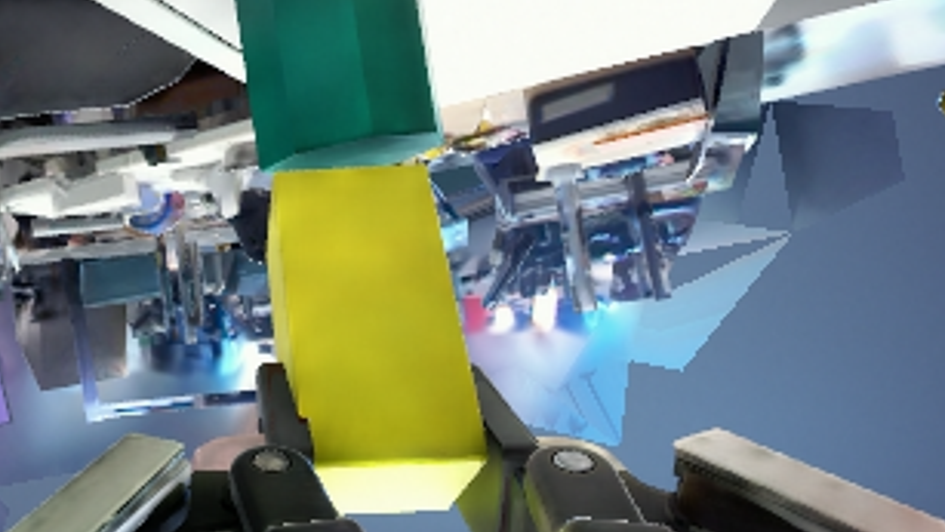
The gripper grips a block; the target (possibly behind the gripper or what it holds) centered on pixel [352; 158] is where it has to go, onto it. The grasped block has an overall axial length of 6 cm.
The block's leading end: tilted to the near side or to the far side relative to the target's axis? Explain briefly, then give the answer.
If it were straight, the block would be seen about 83° from end-on
It's seen about 56° from end-on
Its back end leans 83 - 56 = 27° to the near side, so its leading end points to the far side
=> Far side
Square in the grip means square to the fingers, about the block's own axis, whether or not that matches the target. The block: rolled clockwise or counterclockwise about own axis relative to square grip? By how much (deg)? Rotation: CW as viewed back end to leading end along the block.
0°
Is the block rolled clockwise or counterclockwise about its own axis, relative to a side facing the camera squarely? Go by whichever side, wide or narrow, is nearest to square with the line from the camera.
Clockwise
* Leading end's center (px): (340, 210)
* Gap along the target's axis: 11.2 mm
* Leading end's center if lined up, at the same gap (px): (360, 210)
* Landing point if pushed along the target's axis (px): (332, 157)
